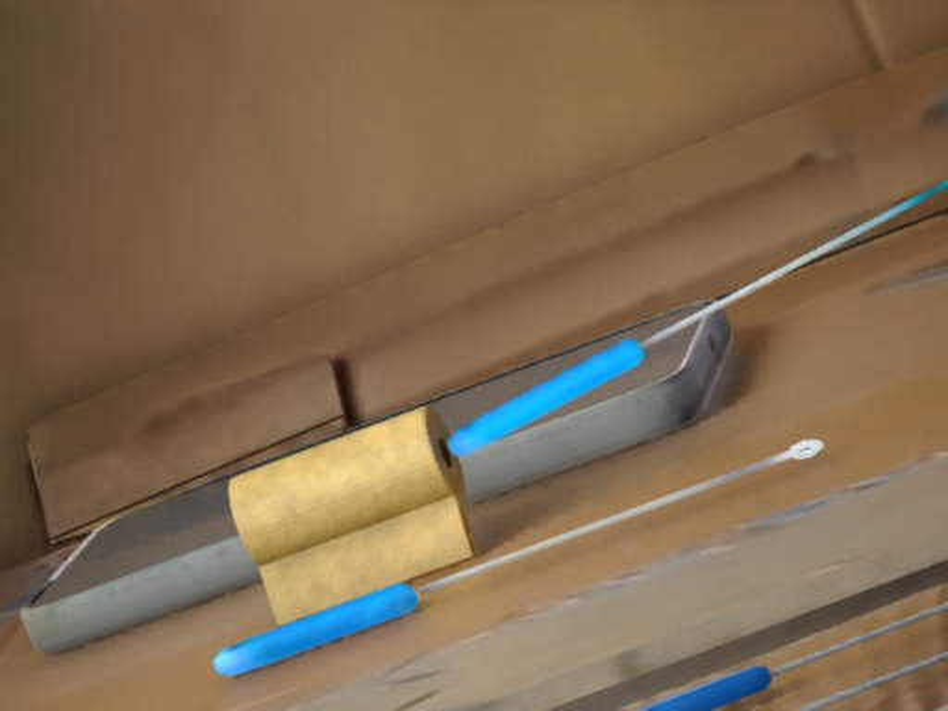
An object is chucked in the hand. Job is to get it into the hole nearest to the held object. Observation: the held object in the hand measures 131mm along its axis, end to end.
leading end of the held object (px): [449, 449]
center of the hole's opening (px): [445, 452]
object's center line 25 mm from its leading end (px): [555, 393]
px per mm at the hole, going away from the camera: 1.1
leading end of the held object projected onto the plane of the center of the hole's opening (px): [446, 450]
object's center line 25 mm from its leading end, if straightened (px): [560, 408]

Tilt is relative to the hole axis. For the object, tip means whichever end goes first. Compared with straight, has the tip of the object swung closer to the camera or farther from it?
closer

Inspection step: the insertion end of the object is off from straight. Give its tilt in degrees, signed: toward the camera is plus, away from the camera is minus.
4.3°

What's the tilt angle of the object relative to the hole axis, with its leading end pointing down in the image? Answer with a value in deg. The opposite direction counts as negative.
7.6

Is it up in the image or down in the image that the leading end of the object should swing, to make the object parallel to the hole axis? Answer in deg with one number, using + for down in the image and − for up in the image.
-7.6
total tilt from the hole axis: 8.8°
